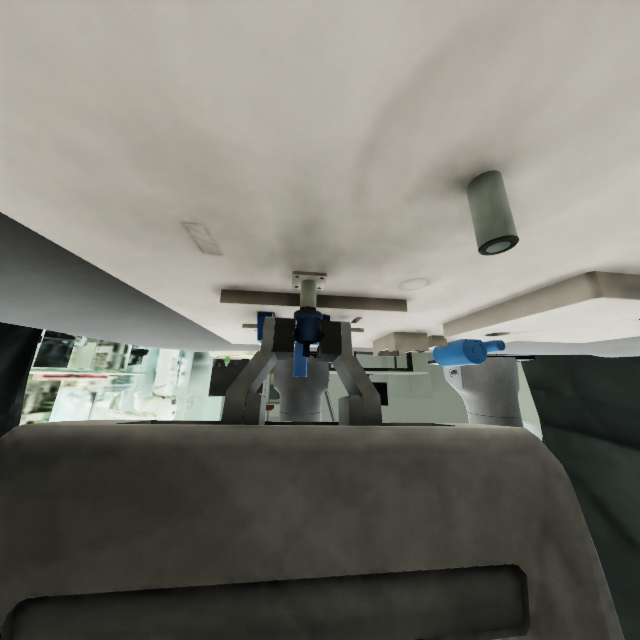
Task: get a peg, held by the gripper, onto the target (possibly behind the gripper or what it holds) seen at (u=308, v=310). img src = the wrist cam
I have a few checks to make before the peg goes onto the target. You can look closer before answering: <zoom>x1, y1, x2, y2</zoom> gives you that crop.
<zoom>260, 280, 360, 380</zoom>
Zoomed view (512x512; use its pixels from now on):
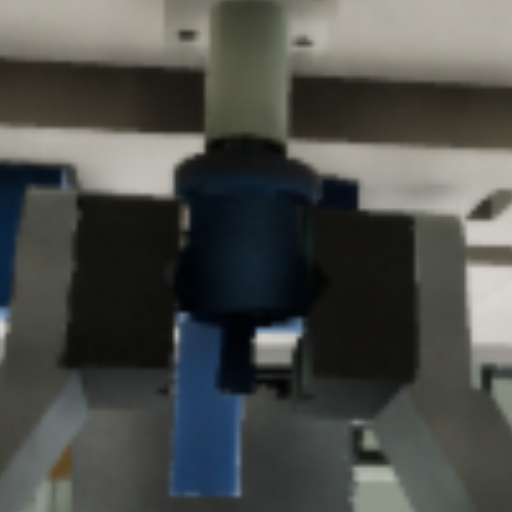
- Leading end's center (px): [247, 170]
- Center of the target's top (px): [246, 153]
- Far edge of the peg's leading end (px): [246, 188]
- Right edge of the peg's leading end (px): [320, 173]
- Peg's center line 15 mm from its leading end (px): [239, 320]
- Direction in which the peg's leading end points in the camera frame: [0.04, -0.97, 0.23]
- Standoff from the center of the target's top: 2 mm
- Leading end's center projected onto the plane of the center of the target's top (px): [247, 155]
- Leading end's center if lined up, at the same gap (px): [245, 168]

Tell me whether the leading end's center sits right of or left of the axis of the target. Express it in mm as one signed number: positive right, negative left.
0

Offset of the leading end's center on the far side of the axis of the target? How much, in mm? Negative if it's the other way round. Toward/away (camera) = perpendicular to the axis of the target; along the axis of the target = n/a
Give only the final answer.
+1
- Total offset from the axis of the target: 1 mm
